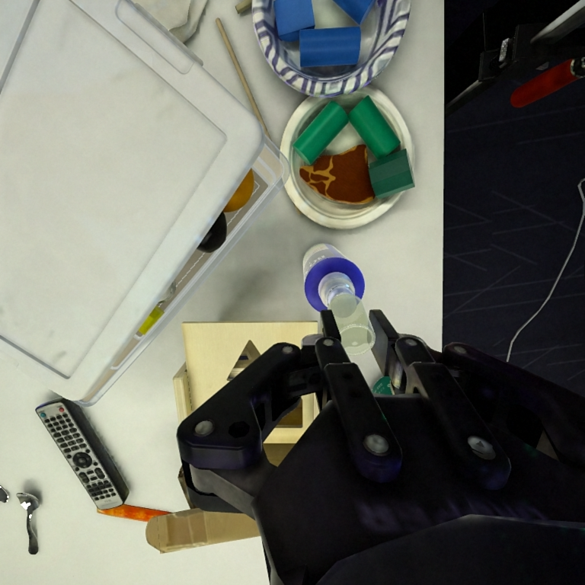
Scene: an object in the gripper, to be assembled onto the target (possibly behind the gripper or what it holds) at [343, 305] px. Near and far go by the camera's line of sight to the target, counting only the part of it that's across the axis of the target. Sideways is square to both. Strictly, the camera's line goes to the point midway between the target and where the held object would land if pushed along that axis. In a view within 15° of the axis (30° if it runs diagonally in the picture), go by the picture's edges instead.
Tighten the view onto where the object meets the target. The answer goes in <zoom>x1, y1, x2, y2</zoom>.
<zoom>290, 270, 390, 370</zoom>
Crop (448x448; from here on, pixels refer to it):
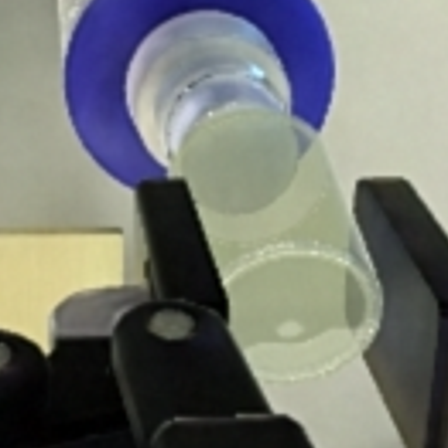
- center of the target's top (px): (239, 159)
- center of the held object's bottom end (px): (248, 179)
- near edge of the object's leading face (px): (214, 116)
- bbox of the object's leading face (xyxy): [166, 107, 331, 246]
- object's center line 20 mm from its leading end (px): (273, 260)
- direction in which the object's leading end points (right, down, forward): [0.00, -0.48, 0.88]
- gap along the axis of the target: 3.2 mm
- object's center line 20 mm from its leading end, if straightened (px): (274, 228)
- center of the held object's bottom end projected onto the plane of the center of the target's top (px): (245, 172)
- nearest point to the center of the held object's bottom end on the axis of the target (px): (243, 166)
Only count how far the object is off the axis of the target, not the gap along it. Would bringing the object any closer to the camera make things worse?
No
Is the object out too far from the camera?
Yes
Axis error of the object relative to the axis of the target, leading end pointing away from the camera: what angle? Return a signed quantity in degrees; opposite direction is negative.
-12.4
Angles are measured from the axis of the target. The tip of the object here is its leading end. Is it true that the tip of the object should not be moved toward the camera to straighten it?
Yes
